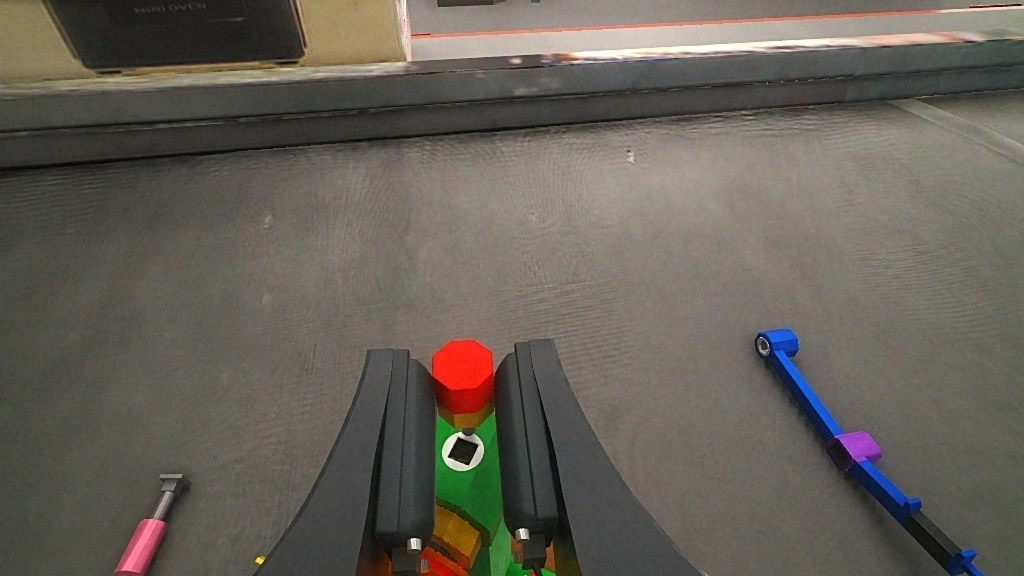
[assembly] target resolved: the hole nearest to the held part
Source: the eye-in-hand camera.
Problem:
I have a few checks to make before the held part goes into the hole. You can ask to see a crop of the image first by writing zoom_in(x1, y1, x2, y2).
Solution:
zoom_in(400, 360, 540, 500)
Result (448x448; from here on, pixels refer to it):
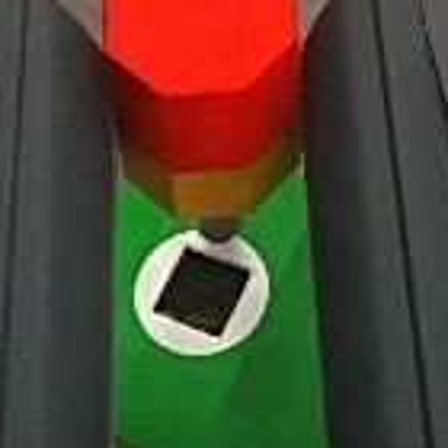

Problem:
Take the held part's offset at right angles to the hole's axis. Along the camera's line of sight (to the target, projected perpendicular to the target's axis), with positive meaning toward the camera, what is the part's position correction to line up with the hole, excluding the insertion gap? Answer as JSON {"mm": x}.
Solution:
{"mm": 6}

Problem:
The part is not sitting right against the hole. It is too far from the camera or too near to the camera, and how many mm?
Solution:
Too far from the camera, by 6 mm.

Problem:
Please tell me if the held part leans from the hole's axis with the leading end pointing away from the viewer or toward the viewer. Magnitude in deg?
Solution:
Away, 1°

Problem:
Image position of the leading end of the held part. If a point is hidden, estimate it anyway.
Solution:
(219, 228)

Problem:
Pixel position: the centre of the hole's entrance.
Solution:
(202, 290)

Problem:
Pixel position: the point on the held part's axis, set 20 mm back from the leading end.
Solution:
(210, 121)

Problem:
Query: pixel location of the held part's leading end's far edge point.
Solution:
(216, 207)

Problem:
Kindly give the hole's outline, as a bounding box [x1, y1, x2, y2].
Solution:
[155, 249, 247, 333]

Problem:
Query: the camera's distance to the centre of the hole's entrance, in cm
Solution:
16.0 cm

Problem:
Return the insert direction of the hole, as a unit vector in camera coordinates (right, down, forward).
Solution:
[-0.01, 0.72, 0.70]

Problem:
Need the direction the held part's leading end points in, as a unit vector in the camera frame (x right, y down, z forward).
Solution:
[-0.02, 0.70, 0.71]

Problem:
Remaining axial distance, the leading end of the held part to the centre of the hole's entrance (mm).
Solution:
1 mm

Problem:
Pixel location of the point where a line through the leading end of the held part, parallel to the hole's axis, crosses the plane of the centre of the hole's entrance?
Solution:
(220, 234)

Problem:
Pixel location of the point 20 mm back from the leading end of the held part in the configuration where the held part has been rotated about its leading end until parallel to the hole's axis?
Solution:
(206, 116)

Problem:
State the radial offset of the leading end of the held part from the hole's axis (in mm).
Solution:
6 mm
